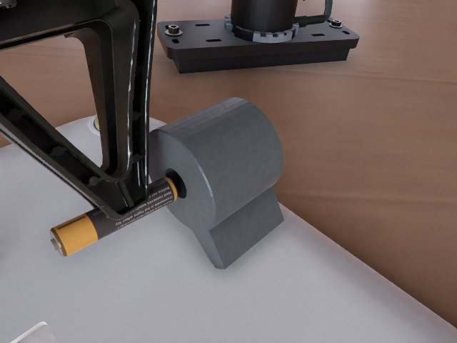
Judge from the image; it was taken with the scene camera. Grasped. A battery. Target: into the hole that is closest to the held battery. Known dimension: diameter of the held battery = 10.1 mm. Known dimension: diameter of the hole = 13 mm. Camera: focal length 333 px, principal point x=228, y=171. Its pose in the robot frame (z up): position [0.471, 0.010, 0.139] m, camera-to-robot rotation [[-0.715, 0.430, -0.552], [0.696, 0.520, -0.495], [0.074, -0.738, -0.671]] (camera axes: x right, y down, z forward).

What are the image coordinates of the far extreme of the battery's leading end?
x=166, y=190

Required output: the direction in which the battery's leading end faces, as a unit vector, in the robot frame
[-1.00, 0.02, -0.06]

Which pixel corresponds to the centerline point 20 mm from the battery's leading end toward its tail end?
x=124, y=210

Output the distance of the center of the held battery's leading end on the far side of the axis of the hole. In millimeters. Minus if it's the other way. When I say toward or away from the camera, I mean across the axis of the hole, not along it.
3

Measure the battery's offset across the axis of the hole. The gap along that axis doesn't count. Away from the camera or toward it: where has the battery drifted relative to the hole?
Away from it

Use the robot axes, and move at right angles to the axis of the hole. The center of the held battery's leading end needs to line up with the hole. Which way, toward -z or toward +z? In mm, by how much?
3 mm +z

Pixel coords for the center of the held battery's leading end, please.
x=171, y=188

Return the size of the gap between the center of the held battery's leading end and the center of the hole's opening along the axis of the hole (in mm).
1

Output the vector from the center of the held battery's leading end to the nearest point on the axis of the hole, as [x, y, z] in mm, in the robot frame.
[0.0, 1.7, 3.1]

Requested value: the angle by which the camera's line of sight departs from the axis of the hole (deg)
65

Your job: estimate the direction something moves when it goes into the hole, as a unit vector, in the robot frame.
[-1.00, 0.00, 0.00]

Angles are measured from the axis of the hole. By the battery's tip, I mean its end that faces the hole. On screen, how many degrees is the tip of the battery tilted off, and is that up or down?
3°, down

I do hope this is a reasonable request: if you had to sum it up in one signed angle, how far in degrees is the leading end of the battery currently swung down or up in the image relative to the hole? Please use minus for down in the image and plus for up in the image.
-3°

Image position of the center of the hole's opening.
x=175, y=183

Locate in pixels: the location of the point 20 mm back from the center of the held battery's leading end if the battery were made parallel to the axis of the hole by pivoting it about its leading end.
x=125, y=213

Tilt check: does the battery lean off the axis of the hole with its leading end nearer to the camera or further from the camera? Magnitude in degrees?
2° further

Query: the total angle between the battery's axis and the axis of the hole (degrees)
4
